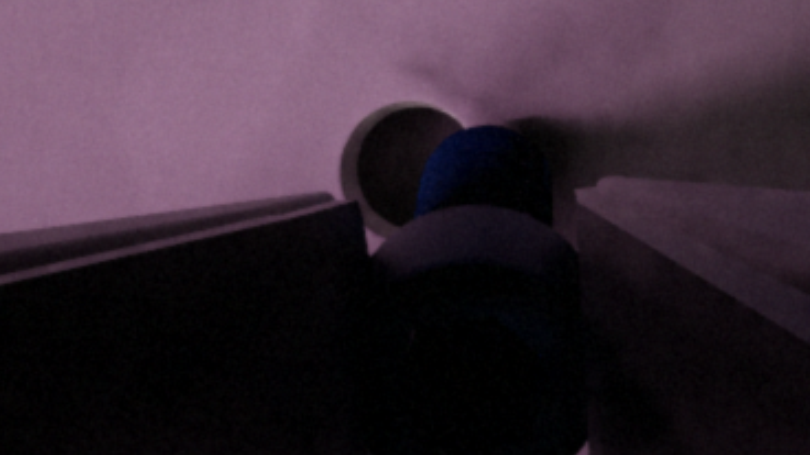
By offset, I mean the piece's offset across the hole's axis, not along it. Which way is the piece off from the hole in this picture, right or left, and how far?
Right, 4.7 mm

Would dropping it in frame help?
No

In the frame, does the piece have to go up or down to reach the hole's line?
It has to go up in the frame.

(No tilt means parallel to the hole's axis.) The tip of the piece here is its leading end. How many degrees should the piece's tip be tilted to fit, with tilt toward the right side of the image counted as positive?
-2°

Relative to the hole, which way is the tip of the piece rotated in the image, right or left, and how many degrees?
Right, 2 degrees

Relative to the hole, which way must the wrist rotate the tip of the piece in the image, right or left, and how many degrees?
Left, 2 degrees

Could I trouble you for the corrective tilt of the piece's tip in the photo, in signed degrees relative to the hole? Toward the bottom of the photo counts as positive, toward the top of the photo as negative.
+18°

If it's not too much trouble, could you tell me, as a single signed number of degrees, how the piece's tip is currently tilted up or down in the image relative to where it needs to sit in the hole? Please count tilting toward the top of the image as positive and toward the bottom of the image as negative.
+18°
